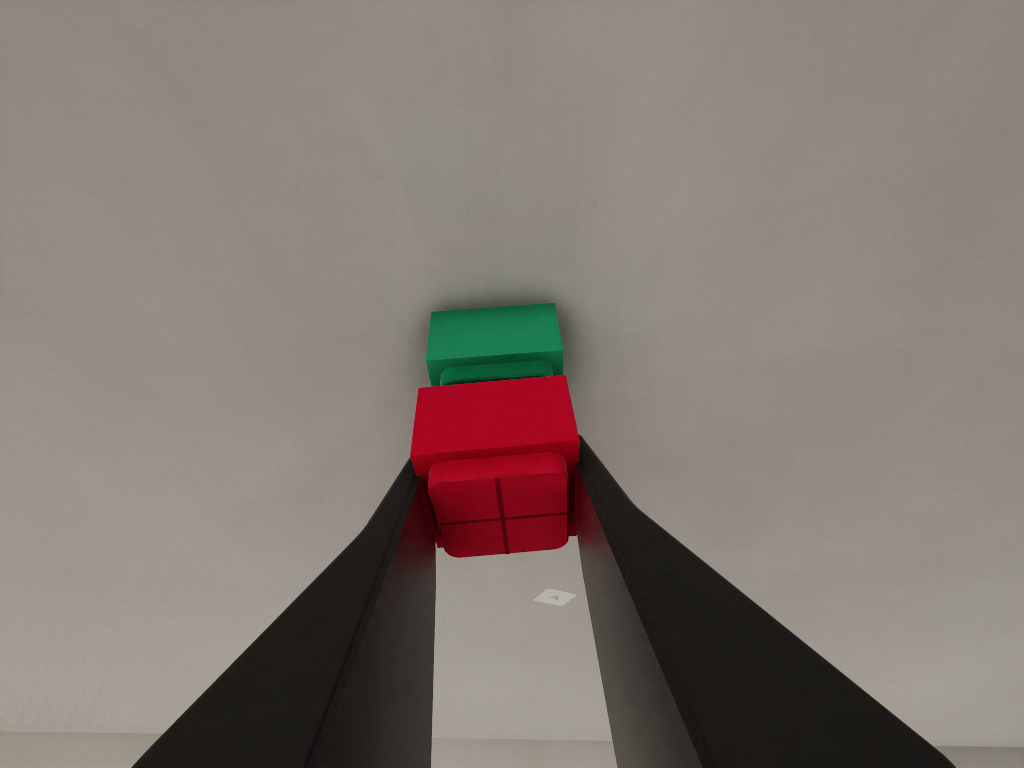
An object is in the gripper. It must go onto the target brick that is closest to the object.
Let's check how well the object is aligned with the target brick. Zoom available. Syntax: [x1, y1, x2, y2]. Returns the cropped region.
[370, 310, 630, 570]
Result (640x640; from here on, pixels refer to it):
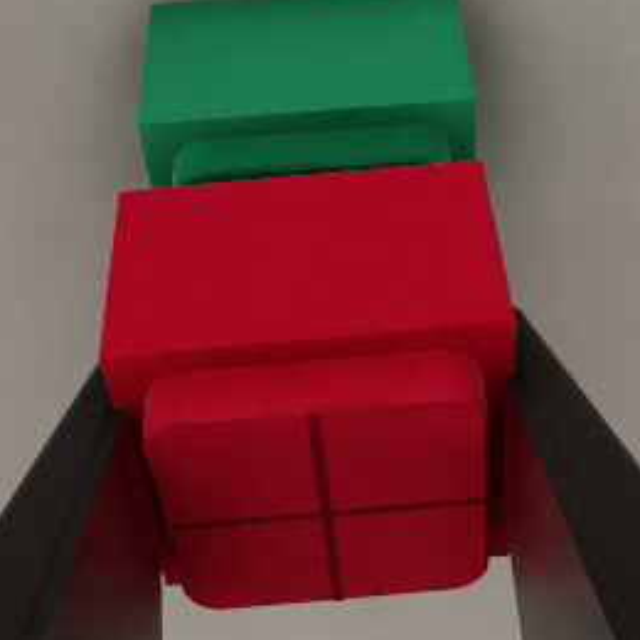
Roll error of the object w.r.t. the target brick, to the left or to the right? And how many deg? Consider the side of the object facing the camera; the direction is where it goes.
0.7° left
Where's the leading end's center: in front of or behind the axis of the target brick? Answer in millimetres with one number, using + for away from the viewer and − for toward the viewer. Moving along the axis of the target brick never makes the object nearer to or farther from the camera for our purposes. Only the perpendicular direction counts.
-0.9
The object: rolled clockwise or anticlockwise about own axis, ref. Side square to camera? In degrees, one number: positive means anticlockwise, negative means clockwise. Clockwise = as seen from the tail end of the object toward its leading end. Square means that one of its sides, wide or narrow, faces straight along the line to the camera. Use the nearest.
+2.9
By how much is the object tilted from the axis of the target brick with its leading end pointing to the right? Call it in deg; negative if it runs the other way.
-0.6
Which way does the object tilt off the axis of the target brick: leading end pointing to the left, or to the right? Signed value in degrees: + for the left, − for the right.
+0.6
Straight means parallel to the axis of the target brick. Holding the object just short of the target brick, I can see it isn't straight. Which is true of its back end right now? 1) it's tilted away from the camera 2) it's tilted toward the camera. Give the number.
2
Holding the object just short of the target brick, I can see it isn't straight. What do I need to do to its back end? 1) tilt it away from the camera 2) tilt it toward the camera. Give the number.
1
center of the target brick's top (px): (320, 265)
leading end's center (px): (315, 301)
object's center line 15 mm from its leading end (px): (322, 426)
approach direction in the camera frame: [-0.05, -0.68, 0.73]
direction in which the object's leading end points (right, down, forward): [-0.06, -0.65, 0.76]
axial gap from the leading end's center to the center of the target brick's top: 5.6 mm
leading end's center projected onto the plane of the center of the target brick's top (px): (314, 258)
